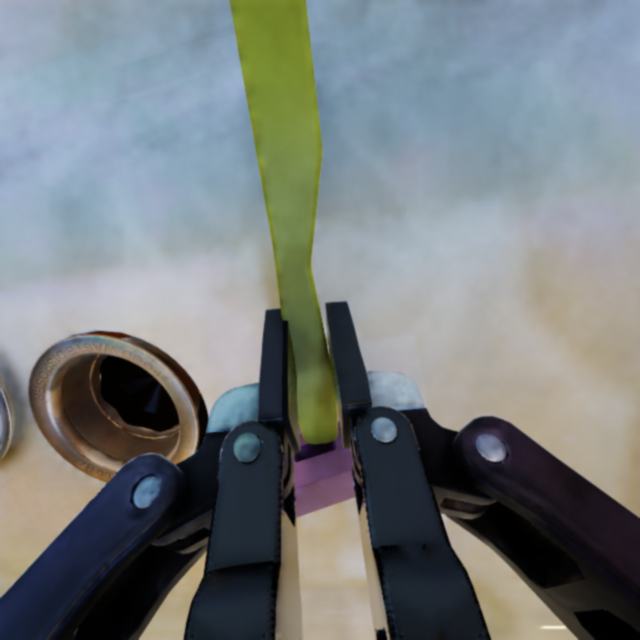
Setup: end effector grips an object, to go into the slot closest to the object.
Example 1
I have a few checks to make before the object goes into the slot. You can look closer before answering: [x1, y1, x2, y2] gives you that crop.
[240, 330, 410, 500]
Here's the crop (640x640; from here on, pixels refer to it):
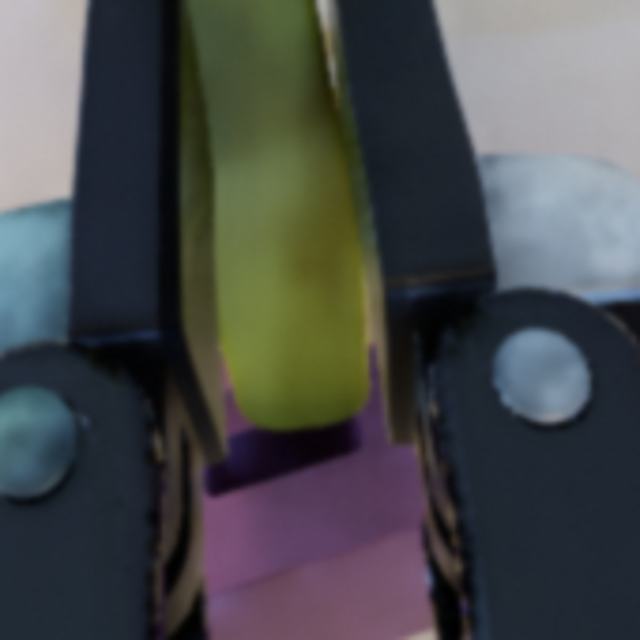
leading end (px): (306, 419)
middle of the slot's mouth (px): (279, 447)
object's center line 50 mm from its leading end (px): (256, 72)
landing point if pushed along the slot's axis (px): (311, 446)
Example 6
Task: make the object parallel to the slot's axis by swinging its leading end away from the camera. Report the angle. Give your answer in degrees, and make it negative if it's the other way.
3
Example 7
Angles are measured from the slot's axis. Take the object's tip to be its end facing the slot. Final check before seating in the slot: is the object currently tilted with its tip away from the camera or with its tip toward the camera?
It is tilted with its tip 3° toward the camera.
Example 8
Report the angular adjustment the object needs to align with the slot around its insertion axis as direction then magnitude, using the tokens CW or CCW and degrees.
CCW 11
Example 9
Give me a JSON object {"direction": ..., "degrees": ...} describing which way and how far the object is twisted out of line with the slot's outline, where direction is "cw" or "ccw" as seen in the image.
{"direction": "cw", "degrees": 11}
